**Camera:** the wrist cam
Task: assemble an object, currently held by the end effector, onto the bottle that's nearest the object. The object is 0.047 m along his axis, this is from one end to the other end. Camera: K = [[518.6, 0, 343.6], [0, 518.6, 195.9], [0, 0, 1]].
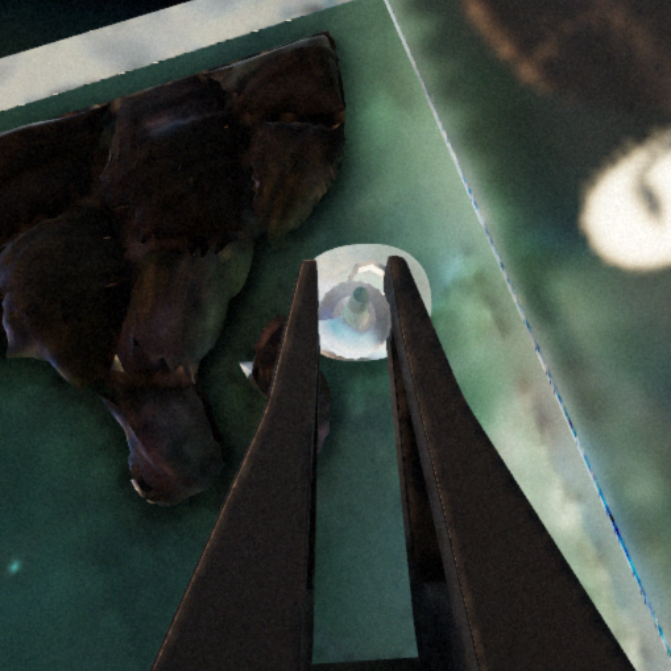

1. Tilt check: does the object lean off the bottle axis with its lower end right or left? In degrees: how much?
0°

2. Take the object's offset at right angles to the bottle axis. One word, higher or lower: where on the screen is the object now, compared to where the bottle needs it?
lower

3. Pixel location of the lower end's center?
(353, 322)

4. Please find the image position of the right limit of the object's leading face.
(388, 322)

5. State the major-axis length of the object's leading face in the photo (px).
73 px

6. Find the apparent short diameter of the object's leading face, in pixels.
71 px

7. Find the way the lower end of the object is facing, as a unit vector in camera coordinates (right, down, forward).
[-0.01, 0.32, 0.95]

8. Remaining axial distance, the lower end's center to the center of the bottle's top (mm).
Unclear from nearly end-on: roughly 15 to 30 mm. A look from the side would help.

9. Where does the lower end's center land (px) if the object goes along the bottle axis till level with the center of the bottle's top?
(351, 328)
